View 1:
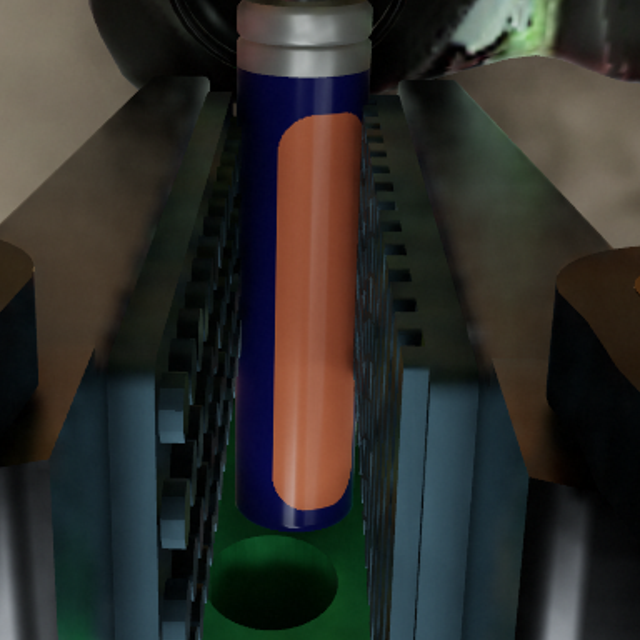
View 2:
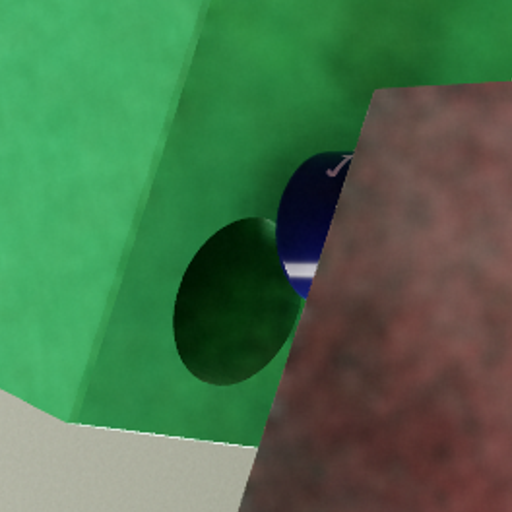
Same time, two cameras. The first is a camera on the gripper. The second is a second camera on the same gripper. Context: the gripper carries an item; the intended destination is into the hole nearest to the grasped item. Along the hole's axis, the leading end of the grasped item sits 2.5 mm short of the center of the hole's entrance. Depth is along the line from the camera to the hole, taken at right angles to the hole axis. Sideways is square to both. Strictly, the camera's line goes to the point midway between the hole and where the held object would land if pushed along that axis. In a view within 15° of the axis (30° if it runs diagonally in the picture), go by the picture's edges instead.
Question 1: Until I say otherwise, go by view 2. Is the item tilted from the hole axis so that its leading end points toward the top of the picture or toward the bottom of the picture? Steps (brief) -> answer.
Leading end at [321, 227]
10 mm back along its center line: [431, 227]
If it were straight, that would be at [418, 261]
The difference has a component of 36.3 px toward the top of the picture
At about 15.67 px/mm, that's 36.3 / 15.67 = 2.3 mm
Its back end leans asin(2.3 / 10) = 13° that way, so its leading end points toward the bottom of the picture
=> Down
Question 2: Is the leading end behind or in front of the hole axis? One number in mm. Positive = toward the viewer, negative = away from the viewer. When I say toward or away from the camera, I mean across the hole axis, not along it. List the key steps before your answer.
View 2: leading end at [321, 227], hole at [239, 300]
View 1: leading end at [293, 507], hole at [271, 581]
Let g be the gap along the axis, d the offset away from view 2's camera, and s the offset downward in view 2
s ≈ -6.4 mm
In view 2 it looks 3.4 mm out along the axis: 0.67 g + 0.74 d + 0.02 s = 3.4
In view 1 it looks 2.1 mm across the axis (right is positive): 1.0 d + 0.06 s = 2.1
Solving: g = 2.5 mm, d = 2.5 mm
=> -2.5
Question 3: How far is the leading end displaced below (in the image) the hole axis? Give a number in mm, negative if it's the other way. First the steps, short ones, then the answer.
Leading end at [321, 227], hole at [239, 300]
Gap along the axis ≈ 2.5 mm
Pushed straight in, it lands at [298, 219]
Its miss has a component of 96.7 px toward the top of the picture
Scale that way ≈ 15.16 px/mm
Offset = 96.7 / 15.16 = 6.4 mm
=> -6.4
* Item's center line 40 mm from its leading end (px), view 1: [303, 45]
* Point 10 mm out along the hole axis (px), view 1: [269, 491]
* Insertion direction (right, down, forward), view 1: [0.03, 0.82, 0.58]
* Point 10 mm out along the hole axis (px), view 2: [334, 339]
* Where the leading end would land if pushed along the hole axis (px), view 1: [293, 528]
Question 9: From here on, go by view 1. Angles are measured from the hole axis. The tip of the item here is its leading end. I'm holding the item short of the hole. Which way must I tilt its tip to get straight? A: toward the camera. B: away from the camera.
B
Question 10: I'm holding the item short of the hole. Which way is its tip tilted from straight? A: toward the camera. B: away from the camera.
A
